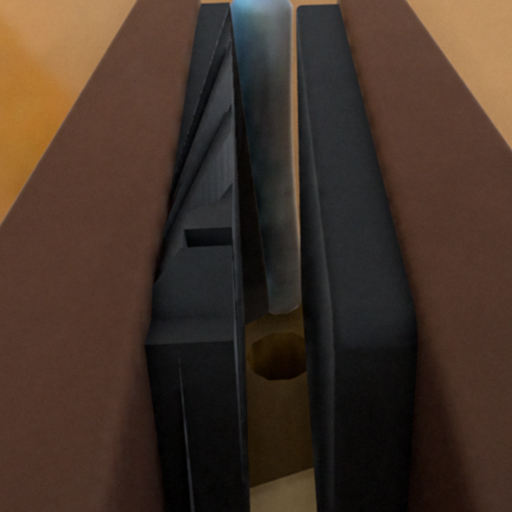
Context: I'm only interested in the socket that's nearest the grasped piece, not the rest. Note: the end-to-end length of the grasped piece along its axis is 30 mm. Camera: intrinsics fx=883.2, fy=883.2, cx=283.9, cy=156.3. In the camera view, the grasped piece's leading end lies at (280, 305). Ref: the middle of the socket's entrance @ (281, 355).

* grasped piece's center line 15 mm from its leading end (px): (271, 164)
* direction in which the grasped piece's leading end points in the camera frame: [0.05, 0.86, 0.50]
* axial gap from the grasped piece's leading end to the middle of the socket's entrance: 1.1 mm
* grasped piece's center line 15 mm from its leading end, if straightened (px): (275, 171)
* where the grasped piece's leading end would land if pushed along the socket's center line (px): (280, 314)
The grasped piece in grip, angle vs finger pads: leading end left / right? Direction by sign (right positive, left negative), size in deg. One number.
1.4
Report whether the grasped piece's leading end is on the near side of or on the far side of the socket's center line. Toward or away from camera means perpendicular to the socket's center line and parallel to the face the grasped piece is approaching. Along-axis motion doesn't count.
far side
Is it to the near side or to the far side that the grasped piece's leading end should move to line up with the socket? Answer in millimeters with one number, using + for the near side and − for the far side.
5.1
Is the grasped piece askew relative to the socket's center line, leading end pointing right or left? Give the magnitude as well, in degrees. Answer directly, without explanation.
1.3 deg right
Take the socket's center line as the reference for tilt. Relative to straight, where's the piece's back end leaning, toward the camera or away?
It's leaning away from the camera.
